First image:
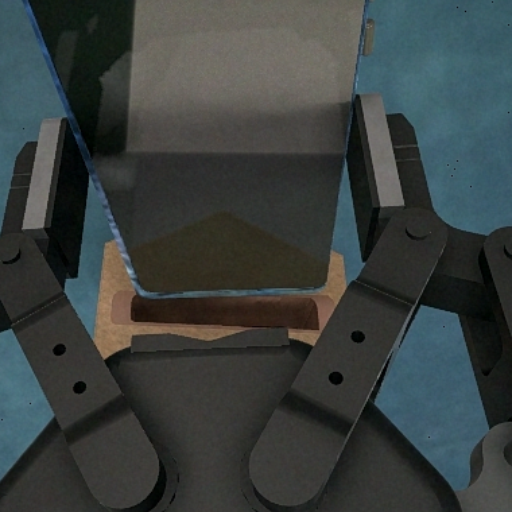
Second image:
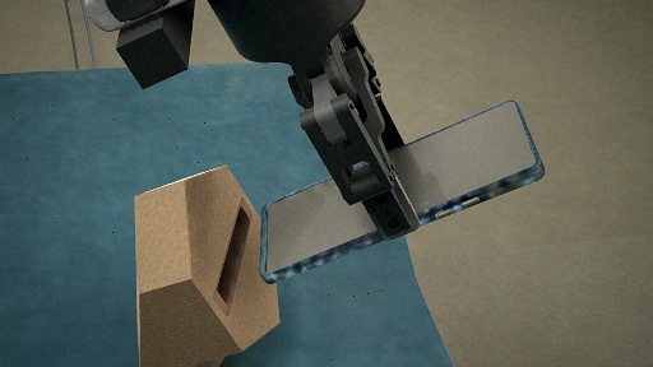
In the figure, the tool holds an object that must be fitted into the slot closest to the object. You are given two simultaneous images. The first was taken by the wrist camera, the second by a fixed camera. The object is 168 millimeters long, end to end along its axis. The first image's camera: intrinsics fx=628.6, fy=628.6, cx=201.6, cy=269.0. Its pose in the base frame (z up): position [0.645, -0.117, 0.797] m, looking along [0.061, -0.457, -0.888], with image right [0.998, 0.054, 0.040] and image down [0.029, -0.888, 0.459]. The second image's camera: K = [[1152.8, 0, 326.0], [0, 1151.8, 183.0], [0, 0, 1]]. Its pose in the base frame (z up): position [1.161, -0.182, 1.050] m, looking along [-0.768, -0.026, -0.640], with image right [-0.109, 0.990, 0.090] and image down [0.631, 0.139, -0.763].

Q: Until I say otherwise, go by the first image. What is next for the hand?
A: Swing the object's tail end 9° to the right, pivoting on its leading end. Then slide it straight in.
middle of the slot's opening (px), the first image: (225, 309)
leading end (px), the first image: (229, 287)
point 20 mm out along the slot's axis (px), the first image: (230, 285)
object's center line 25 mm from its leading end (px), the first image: (225, 252)
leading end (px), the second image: (262, 245)
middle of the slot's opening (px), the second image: (235, 254)
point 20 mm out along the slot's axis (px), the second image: (264, 245)
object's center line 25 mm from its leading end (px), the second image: (300, 229)
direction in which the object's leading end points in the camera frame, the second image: [-0.90, 0.38, 0.23]
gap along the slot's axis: 18.9 mm
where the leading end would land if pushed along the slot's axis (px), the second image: (234, 253)
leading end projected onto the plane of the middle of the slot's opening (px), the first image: (225, 310)
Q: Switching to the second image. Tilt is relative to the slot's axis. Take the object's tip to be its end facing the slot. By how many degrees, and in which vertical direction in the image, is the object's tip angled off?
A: 6° down
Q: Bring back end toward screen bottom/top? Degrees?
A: Toward screen bottom, 6°
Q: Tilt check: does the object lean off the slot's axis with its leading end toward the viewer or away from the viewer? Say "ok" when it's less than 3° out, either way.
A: toward
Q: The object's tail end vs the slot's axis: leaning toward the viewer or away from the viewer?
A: away
